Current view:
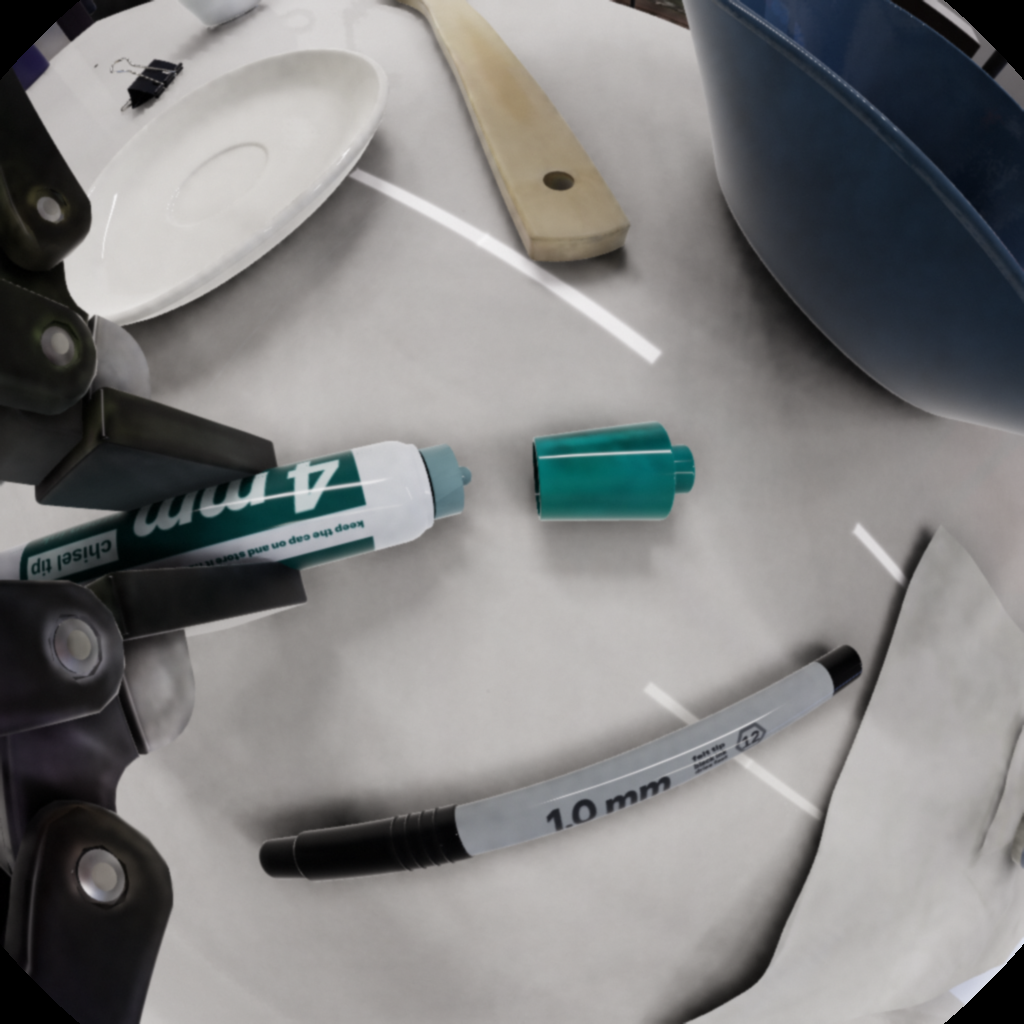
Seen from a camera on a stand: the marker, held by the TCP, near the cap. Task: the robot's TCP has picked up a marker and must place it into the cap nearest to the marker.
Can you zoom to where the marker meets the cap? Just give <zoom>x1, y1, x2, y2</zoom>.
<zoom>210, 320, 610, 720</zoom>
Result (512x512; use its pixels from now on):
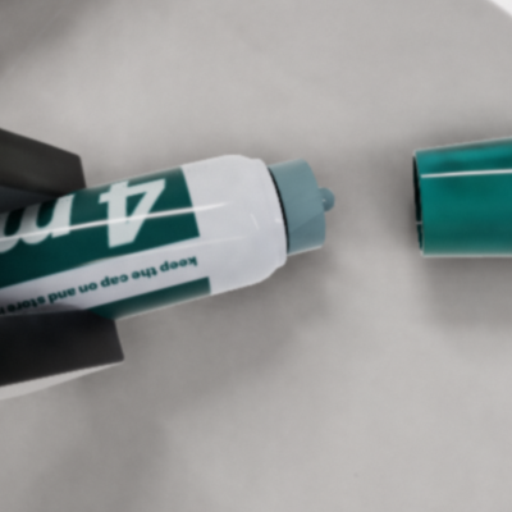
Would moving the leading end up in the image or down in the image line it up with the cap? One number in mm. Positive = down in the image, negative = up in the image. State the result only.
1.7
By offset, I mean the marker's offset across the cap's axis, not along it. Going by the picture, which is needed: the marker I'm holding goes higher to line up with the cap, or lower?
lower
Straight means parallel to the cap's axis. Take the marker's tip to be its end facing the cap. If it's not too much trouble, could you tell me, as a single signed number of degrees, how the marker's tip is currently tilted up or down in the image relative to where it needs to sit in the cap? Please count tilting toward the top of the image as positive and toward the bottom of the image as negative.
+8°
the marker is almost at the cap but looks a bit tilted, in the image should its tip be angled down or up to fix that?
its tip should be angled down.
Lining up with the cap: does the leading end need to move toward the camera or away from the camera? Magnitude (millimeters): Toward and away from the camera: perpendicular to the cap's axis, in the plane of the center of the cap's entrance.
Unclear from this view: probably between 11.0 mm toward and 2.0 mm away. A closer look or another angle would help.
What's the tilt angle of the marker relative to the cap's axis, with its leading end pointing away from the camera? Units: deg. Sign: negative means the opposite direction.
23
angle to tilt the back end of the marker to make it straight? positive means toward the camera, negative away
-23°
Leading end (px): [334, 197]
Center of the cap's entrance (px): [417, 203]
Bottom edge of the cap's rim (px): [421, 251]
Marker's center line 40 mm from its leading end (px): [48, 267]
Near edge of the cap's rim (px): [420, 203]
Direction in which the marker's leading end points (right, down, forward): [0.90, -0.24, 0.37]
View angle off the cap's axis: 87°
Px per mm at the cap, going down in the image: 7.3
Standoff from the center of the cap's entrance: 11.4 mm
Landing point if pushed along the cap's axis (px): [416, 190]
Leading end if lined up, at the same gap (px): [335, 209]
